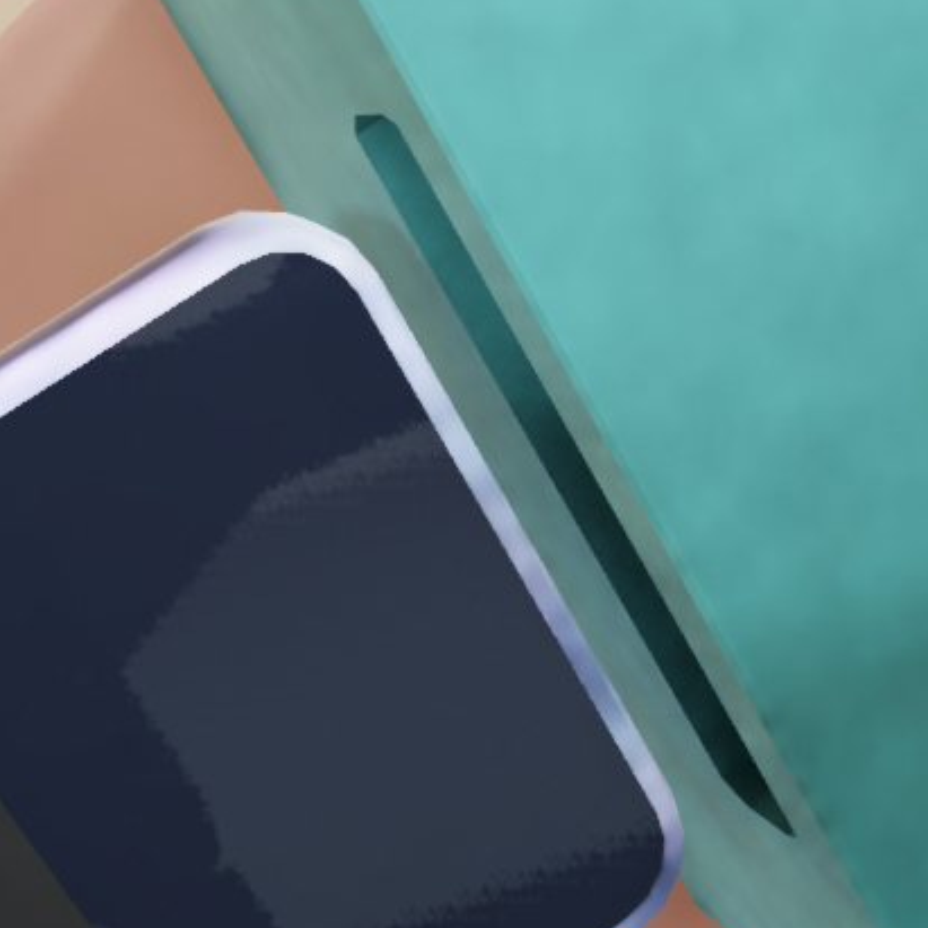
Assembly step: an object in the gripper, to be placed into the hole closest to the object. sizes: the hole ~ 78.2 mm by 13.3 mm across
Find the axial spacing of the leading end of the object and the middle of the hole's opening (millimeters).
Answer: 7.1
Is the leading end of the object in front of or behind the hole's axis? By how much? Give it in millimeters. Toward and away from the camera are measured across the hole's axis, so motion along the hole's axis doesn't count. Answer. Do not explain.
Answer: 0.1 mm behind
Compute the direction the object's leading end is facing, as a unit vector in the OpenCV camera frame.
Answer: [0.83, -0.54, 0.15]
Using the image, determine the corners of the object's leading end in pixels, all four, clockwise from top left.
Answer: (317, 213), (356, 225), (704, 838), (647, 789)
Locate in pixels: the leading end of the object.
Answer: (516, 535)
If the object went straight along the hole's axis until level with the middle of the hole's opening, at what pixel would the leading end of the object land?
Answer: (579, 491)
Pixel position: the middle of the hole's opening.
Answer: (578, 489)
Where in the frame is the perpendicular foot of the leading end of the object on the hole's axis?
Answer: (515, 533)
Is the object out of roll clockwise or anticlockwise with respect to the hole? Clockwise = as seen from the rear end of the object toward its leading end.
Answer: Clockwise
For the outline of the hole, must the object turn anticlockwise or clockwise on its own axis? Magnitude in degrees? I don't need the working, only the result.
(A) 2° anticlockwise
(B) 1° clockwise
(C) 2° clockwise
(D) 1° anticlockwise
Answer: A
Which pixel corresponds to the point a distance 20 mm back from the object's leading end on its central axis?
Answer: (333, 661)
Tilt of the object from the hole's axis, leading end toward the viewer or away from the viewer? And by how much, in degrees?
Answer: 1° toward
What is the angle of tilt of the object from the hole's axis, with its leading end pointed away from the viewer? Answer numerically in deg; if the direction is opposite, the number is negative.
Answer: -1
